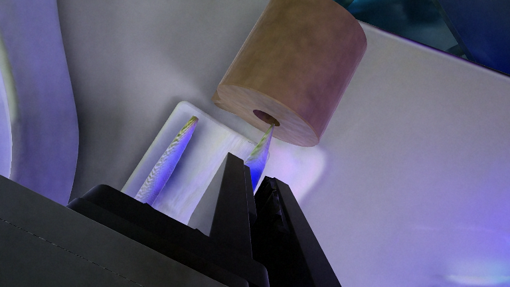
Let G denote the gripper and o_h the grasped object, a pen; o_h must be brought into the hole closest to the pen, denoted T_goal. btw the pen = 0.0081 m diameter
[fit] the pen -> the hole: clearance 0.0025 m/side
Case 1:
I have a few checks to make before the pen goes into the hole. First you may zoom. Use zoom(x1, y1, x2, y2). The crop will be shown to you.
zoom(220, 80, 320, 180)
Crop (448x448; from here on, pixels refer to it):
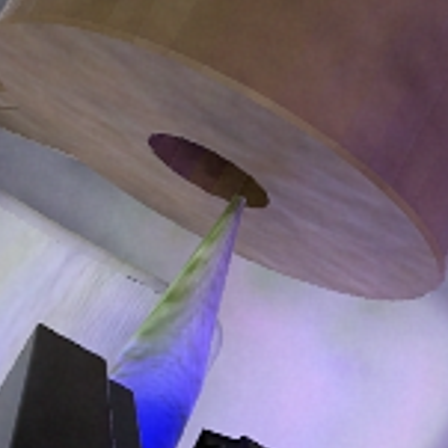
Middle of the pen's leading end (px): (239, 198)
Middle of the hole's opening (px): (208, 171)
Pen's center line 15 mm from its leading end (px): (181, 326)
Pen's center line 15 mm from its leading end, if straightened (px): (165, 332)
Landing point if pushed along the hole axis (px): (244, 190)
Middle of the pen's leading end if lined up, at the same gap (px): (203, 179)
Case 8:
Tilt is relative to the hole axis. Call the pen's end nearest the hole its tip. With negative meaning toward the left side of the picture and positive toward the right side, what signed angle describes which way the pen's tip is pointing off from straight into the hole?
-3.5°
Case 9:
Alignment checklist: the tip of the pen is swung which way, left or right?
left
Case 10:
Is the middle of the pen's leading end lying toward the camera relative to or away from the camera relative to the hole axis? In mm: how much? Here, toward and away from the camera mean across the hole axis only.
0.5 mm toward
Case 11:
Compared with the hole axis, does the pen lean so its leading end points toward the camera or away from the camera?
Away
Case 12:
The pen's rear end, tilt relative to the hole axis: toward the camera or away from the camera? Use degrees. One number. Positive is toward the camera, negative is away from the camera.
15.3
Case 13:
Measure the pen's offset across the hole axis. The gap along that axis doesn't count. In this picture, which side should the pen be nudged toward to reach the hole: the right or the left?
It should be nudged toward the left.
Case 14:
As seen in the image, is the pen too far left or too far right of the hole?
Too far right
